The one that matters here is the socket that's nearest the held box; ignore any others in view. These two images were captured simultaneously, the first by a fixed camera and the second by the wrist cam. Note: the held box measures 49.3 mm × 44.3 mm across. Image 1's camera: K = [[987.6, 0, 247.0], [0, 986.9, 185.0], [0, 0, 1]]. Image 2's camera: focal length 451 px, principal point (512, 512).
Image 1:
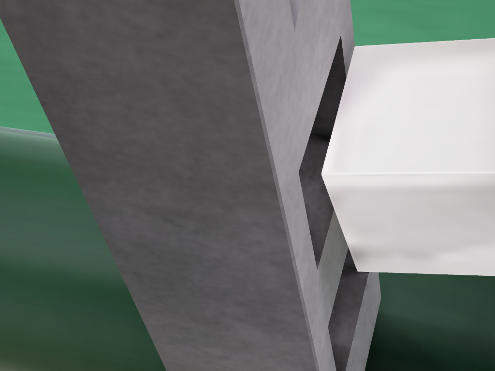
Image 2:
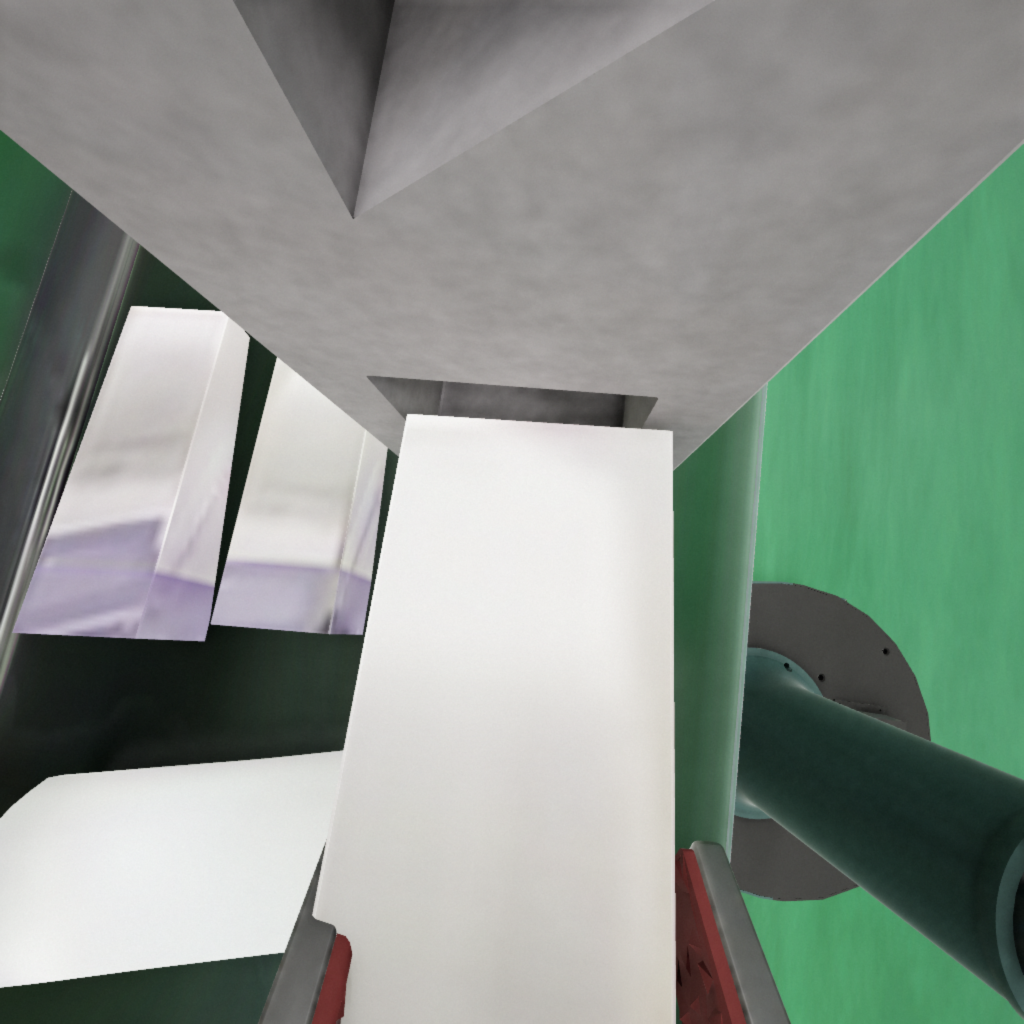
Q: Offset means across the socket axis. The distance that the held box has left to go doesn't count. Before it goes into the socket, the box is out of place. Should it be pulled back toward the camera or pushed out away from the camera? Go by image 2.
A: Pulled back
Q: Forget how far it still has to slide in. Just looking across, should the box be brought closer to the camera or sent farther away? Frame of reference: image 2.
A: closer
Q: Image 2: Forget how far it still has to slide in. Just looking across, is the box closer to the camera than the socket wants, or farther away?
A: farther away
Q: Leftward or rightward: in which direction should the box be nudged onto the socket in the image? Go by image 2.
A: Leftward
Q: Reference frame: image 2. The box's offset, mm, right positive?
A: 5.3 mm
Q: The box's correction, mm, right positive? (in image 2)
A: -5.3 mm
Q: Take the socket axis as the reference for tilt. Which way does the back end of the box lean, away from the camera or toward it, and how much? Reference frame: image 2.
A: Toward the camera, 9 degrees.
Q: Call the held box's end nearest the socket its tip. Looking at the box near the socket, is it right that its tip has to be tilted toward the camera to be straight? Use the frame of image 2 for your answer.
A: Yes
